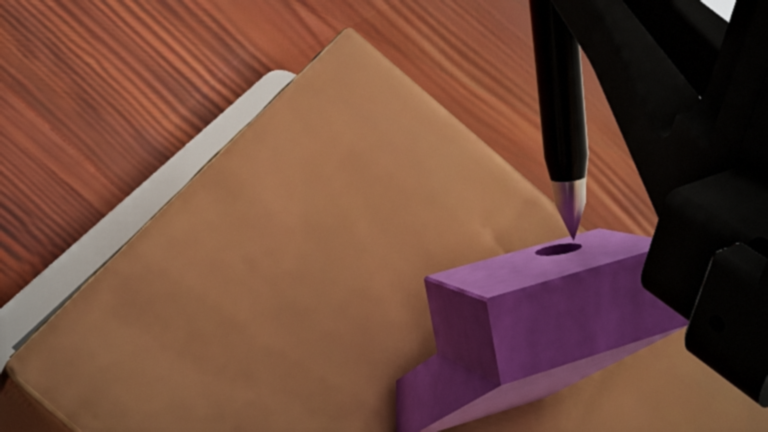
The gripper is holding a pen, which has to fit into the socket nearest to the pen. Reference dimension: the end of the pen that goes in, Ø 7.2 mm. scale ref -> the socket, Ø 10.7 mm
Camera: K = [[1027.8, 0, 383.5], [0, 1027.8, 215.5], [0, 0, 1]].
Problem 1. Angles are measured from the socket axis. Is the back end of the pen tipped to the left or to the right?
right
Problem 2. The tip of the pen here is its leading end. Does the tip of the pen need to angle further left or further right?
Further right
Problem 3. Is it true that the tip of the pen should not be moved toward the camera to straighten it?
No
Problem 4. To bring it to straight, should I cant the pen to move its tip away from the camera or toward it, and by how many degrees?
Tip toward the camera, 5.2°
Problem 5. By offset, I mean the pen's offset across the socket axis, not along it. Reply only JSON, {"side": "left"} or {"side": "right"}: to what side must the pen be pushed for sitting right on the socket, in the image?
{"side": "left"}
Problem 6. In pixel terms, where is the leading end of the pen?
(573, 241)
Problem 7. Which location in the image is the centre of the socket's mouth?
(558, 249)
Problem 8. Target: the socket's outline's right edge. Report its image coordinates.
(582, 245)
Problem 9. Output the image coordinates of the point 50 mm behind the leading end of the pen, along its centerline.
(553, 19)
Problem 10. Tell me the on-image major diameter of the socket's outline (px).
47 px
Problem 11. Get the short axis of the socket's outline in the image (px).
10 px
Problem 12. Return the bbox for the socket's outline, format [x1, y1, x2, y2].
[535, 243, 581, 255]
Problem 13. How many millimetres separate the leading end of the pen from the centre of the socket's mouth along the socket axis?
2 mm
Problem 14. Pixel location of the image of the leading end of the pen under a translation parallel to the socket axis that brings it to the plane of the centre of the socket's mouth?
(574, 248)
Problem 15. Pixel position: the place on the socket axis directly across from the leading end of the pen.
(557, 242)
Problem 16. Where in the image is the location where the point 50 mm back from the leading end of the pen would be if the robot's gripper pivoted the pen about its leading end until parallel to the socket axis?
(538, 20)
